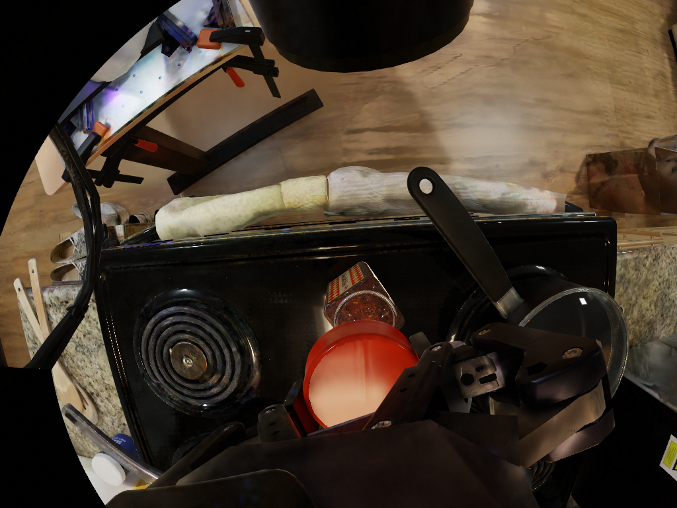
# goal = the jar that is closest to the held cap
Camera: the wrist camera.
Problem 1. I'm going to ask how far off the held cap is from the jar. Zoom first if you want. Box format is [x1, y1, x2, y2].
[250, 150, 520, 420]
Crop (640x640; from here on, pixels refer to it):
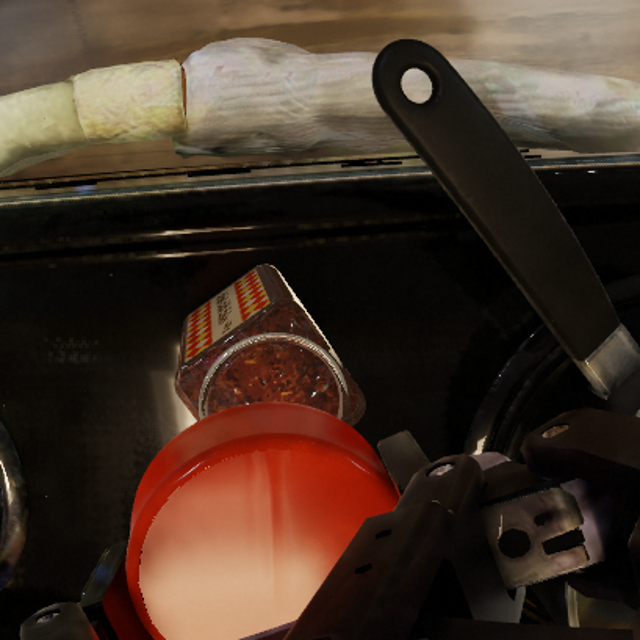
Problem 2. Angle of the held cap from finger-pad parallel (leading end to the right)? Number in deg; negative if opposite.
-3
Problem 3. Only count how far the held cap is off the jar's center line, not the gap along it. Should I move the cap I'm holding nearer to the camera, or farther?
I should move it farther.
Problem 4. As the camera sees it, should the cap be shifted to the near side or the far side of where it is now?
the far side
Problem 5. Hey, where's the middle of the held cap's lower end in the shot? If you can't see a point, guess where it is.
(264,525)
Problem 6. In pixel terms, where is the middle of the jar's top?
(279,424)
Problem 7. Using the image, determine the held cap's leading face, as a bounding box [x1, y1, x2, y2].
[132, 400, 392, 635]
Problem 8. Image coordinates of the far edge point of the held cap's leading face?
(288,632)
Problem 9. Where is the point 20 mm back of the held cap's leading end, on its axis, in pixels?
(272,569)
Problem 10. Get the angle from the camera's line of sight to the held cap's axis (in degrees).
26°
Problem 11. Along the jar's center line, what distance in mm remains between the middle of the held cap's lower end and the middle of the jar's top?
104 mm
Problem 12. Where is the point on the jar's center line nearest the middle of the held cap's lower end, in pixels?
(318,571)
